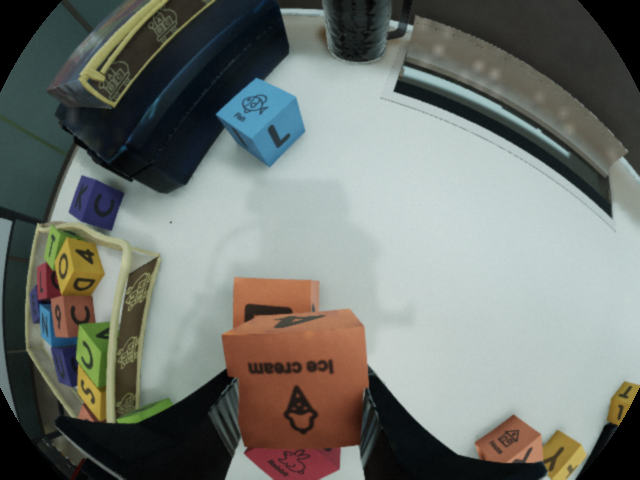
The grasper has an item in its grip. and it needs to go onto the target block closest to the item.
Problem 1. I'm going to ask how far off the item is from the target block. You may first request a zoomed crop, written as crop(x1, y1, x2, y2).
crop(200, 150, 500, 450)
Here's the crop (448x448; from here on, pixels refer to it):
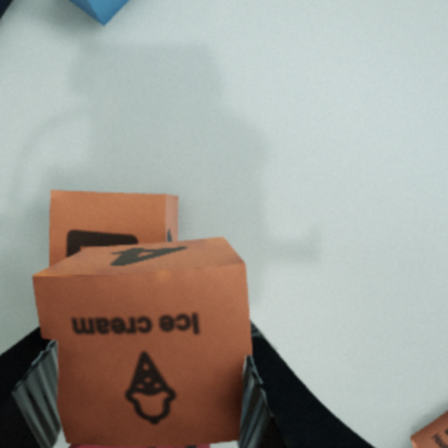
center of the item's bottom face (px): [161, 308]
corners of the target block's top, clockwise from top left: [49, 189], [166, 192], [165, 315], [49, 303]
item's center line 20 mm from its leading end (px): [156, 328]
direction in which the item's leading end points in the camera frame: [0.02, 0.16, 0.99]
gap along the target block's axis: 12.6 mm
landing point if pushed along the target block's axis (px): [166, 299]
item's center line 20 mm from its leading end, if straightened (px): [151, 326]
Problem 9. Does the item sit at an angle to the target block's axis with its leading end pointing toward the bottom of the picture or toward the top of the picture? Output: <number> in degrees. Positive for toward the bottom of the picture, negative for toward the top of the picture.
-1
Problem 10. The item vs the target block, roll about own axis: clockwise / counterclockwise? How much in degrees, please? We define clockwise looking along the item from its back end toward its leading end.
6 deg counterclockwise
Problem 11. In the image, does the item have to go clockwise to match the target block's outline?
Yes.
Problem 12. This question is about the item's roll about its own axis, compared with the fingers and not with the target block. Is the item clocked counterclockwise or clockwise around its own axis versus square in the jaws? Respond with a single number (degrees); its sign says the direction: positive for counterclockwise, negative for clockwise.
8
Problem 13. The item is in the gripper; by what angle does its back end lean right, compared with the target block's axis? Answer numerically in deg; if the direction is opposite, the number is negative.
4
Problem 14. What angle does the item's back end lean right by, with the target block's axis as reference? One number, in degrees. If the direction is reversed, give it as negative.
4
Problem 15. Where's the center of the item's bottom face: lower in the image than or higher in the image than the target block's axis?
lower
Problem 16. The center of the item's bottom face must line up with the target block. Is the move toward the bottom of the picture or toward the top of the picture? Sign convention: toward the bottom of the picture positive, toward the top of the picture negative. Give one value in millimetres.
-18.2
